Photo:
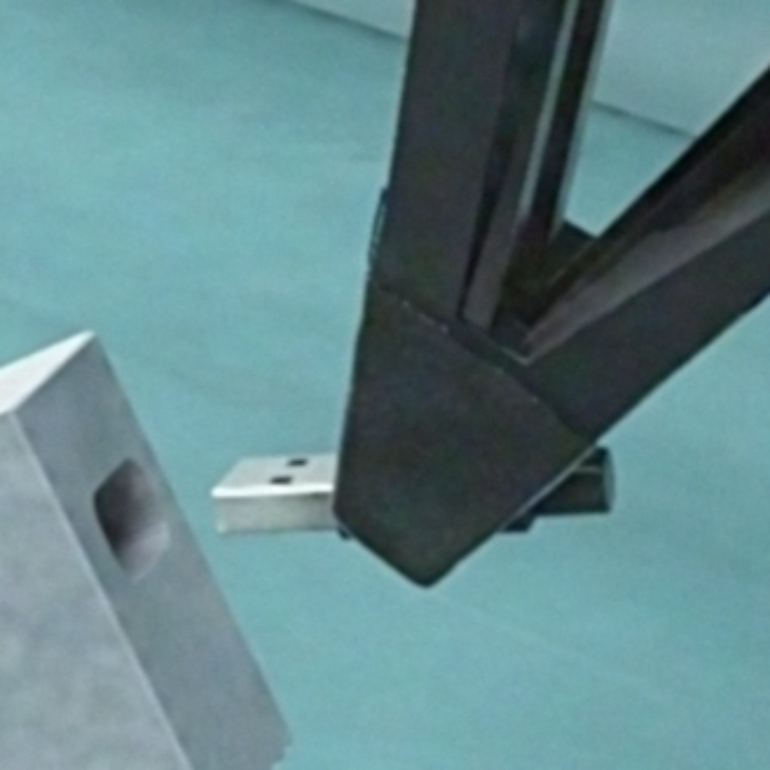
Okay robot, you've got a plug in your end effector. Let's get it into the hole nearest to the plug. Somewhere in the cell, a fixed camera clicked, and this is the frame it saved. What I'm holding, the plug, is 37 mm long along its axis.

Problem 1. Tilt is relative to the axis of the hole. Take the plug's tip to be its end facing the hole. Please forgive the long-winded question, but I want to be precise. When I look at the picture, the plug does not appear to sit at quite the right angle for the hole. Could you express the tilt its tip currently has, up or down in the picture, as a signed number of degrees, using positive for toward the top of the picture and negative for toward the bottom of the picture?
+18.9°
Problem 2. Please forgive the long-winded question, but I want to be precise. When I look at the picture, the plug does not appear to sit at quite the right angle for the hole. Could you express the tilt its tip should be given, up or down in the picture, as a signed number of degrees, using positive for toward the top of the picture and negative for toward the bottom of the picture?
-18.9°
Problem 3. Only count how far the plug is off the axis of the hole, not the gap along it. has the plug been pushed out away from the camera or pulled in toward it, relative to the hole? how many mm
pulled in toward the camera, 9 mm
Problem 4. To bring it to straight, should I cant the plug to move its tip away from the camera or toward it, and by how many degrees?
Tip away from the camera, 3.1°
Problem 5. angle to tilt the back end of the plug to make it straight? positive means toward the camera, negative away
+3.1°
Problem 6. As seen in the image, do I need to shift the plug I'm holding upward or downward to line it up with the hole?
upward
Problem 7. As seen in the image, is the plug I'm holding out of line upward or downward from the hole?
downward
